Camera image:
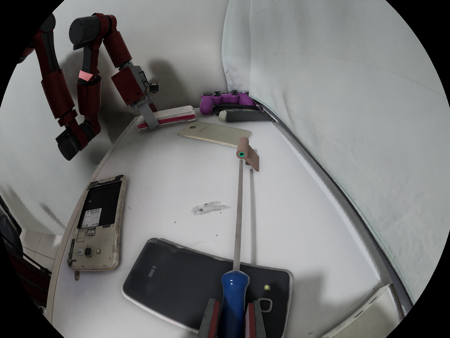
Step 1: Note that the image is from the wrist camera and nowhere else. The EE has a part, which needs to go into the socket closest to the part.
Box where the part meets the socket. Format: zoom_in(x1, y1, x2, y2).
zoom_in(190, 90, 290, 190)
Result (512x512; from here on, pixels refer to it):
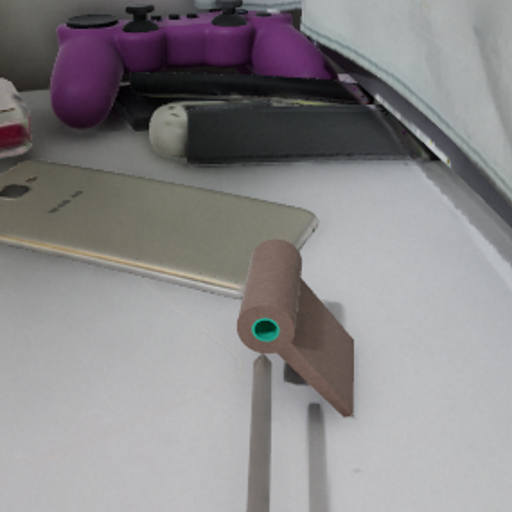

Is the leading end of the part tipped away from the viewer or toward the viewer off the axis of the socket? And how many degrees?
Away, 1°

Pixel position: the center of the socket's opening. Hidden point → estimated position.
(265, 329)

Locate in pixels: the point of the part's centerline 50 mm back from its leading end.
(259, 488)

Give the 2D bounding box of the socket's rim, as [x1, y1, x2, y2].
[254, 320, 277, 339]

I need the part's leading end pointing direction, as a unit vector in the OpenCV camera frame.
[0.09, -0.61, 0.78]

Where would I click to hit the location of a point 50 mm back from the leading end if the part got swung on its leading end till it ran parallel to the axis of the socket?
(240, 489)

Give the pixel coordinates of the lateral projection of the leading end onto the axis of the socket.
(261, 355)

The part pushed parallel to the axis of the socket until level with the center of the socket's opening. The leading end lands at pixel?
(266, 327)

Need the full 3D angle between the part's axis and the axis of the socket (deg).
5°
